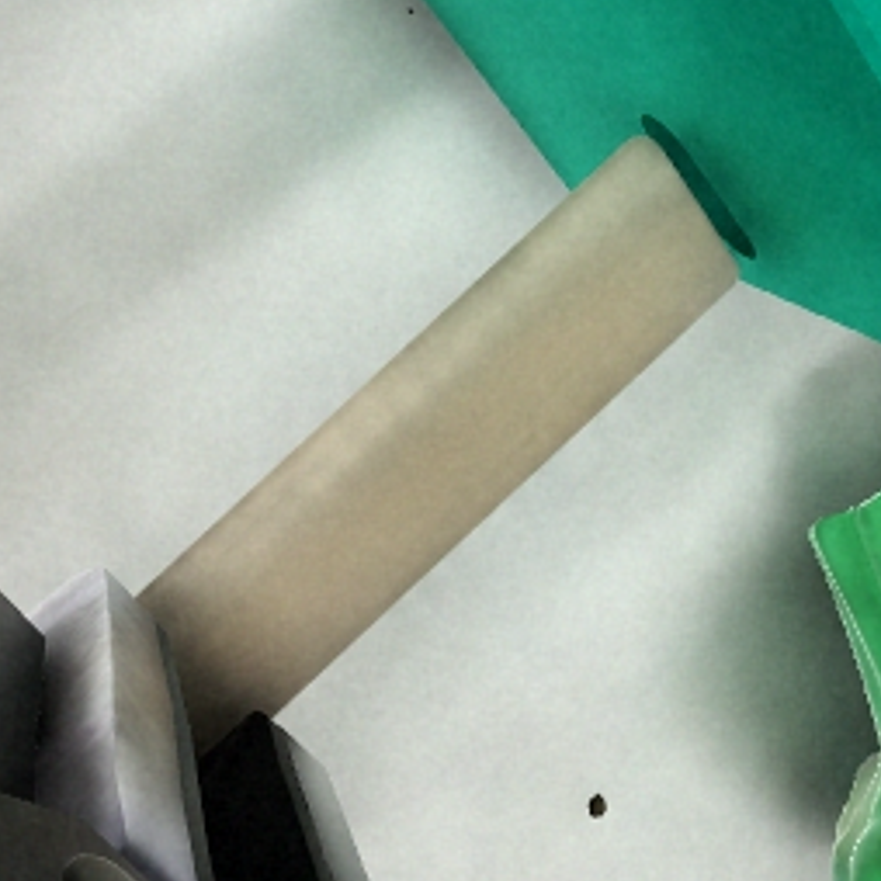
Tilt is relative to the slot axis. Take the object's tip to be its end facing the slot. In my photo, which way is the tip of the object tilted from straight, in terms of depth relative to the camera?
Away from the camera
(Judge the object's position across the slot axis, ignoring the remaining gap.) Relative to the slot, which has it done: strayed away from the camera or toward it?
toward
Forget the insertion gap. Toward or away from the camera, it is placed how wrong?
Too much toward the camera
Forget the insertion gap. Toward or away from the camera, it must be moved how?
Away from the camera
